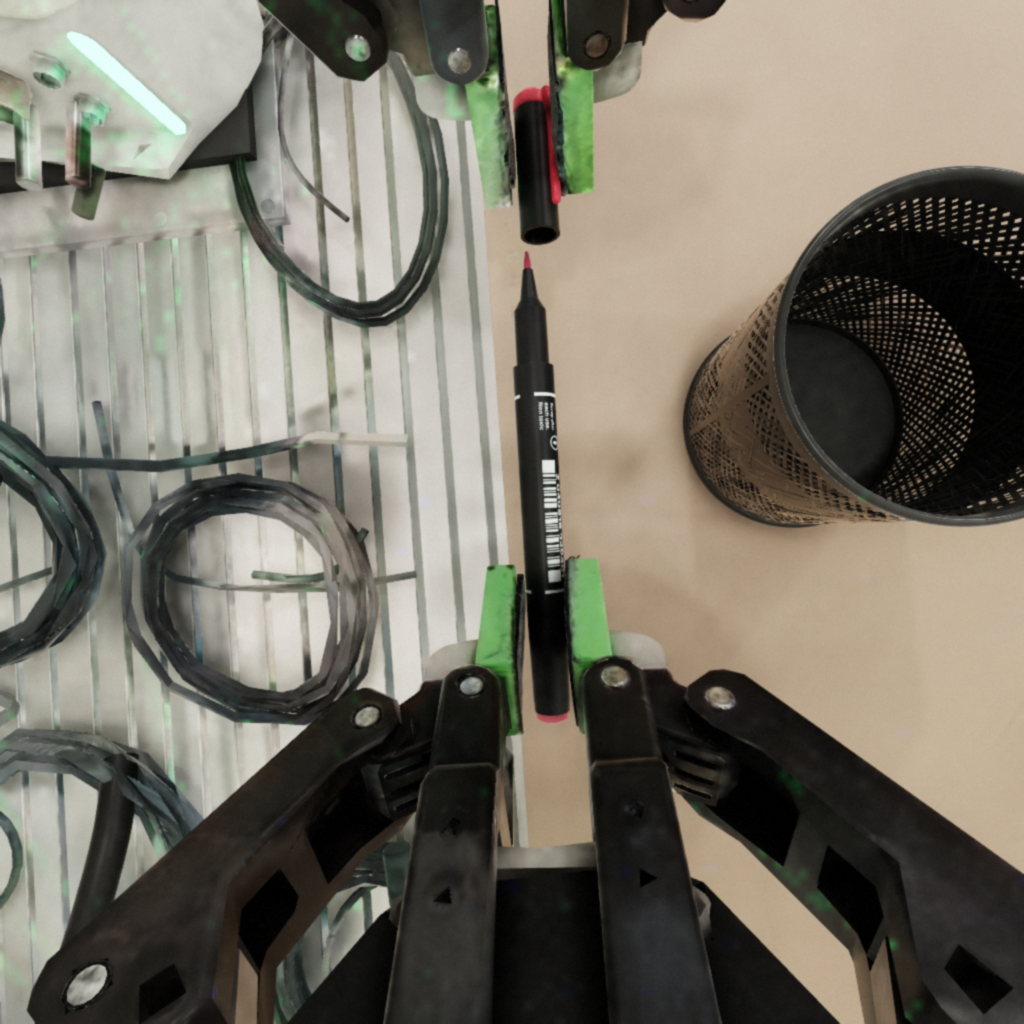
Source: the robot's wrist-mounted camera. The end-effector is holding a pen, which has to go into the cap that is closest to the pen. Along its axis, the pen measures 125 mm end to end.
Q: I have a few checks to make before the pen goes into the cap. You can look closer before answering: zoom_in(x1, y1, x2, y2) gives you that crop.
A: zoom_in(400, 170, 600, 370)
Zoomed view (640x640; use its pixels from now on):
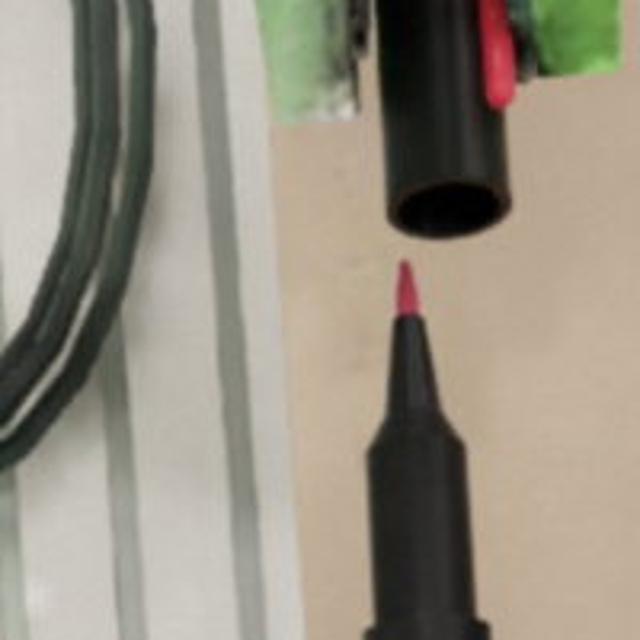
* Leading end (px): (405, 260)
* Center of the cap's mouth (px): (448, 209)
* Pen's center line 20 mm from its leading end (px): (418, 500)
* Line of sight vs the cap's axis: 64°
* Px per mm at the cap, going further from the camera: 5.8
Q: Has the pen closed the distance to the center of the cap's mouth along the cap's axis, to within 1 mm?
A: No
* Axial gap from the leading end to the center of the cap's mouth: 5.8 mm
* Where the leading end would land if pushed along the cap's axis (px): (400, 191)
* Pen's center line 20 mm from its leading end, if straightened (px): (420, 498)
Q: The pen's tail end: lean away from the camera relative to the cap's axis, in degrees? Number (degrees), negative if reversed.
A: +1
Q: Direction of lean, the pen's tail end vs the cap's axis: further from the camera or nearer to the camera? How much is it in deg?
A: Further, 1°
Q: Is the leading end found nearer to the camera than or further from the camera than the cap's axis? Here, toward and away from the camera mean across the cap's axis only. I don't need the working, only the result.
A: Nearer
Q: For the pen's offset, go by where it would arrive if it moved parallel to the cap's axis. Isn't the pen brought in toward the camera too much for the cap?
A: Yes
